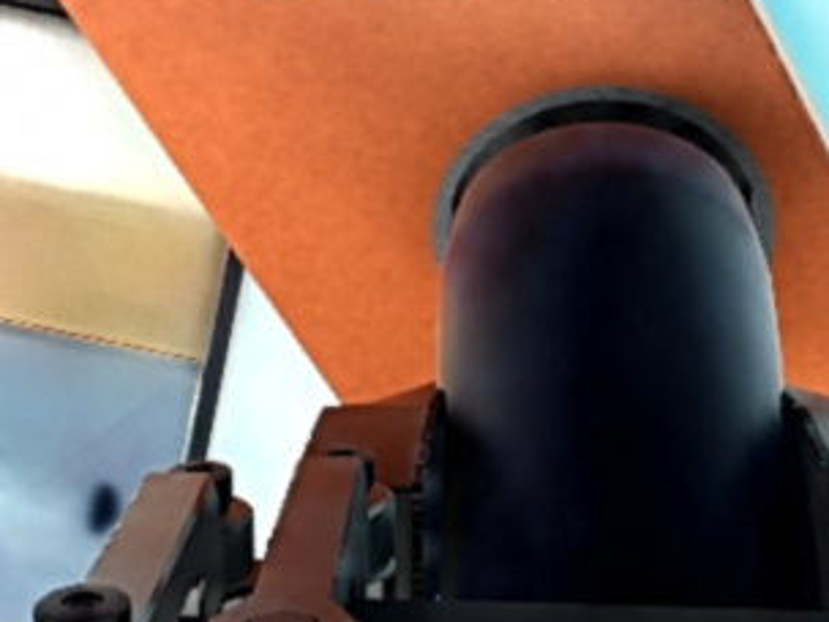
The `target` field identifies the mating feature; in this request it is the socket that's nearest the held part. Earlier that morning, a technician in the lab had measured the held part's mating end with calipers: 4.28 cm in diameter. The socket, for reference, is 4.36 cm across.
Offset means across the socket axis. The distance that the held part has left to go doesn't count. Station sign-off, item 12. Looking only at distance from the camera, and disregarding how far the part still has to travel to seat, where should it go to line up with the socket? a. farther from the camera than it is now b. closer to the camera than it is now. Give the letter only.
a

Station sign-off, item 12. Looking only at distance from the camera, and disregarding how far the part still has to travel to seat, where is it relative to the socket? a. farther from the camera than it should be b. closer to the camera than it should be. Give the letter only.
b

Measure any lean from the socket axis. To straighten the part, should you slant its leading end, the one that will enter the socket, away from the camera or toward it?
away

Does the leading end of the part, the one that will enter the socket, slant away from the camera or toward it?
toward
